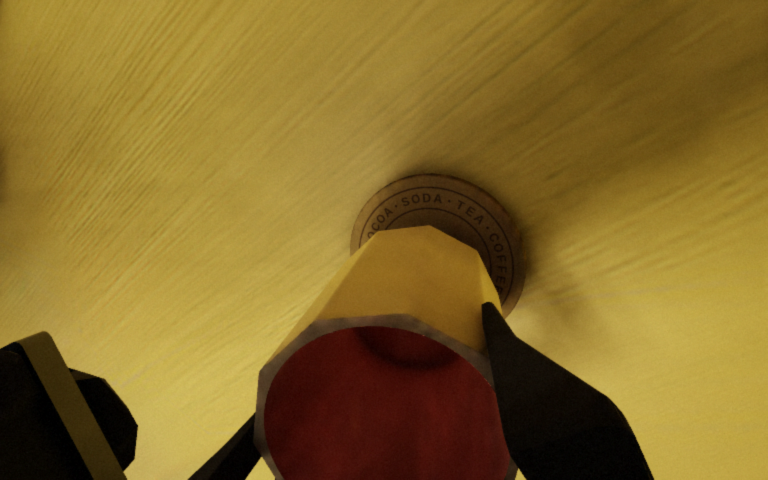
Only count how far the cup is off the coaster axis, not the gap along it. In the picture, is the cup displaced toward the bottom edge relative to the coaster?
Yes

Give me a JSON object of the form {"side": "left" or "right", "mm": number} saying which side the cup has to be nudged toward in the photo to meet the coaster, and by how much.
{"side": "right", "mm": 2.0}

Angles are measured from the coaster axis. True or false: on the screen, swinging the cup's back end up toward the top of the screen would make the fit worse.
True

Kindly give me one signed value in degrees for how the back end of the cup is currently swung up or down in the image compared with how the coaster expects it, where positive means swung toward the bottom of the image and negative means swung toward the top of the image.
-5°

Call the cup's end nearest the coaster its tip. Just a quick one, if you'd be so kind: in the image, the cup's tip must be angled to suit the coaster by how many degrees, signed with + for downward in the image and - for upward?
-5°

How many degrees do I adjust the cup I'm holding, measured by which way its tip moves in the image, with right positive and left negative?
11°

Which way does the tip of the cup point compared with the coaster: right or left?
Left

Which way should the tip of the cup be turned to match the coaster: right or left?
Right
